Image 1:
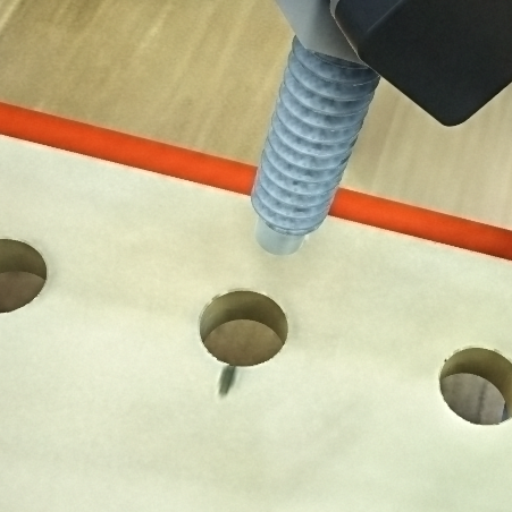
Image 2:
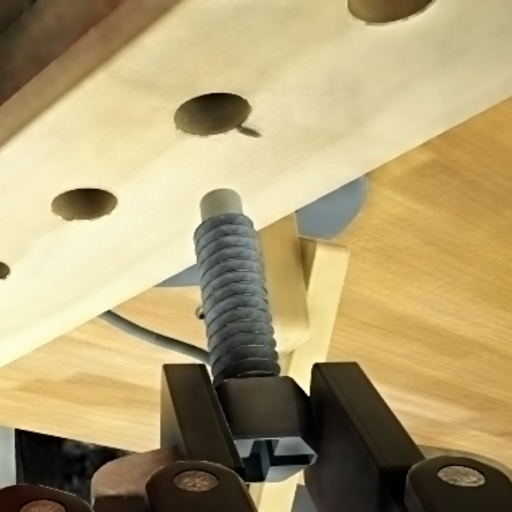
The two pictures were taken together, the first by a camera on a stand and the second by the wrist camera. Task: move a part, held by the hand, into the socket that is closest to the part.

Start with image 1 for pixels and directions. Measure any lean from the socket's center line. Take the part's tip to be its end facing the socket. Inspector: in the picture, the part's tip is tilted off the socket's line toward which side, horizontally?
Left

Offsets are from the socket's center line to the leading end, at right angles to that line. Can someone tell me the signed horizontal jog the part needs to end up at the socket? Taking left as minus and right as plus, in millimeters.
-4.5 mm

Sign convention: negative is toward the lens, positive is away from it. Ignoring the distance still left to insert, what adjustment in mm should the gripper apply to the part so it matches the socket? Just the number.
-3.5

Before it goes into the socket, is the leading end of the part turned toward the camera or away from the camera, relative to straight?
toward
